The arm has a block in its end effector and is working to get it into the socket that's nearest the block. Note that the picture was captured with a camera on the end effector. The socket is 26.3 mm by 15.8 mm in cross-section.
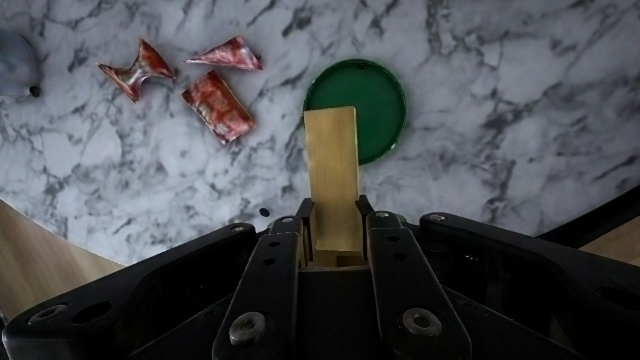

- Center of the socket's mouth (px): x=355, y=264
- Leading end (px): x=339, y=244
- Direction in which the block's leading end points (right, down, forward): [0.08, 0.98, 0.19]
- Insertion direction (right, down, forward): [0.10, 0.90, 0.42]
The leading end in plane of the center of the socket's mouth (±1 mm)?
No
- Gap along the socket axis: 23.4 mm
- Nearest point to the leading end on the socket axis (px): x=354, y=235
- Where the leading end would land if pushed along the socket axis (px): x=341, y=273
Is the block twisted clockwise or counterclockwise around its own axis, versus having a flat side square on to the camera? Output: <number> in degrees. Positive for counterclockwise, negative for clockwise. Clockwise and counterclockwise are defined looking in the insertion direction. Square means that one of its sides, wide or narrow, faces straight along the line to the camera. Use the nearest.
-10.1
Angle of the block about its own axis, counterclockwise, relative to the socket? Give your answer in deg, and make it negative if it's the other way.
-4.7
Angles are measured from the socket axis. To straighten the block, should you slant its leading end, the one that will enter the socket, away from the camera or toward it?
away
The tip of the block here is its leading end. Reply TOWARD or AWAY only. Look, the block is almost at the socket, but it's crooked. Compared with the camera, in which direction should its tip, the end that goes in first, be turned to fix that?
AWAY
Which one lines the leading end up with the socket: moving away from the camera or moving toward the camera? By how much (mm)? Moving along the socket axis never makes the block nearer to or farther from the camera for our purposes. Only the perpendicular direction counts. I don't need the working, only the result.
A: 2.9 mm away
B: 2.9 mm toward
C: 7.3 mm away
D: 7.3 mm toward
C
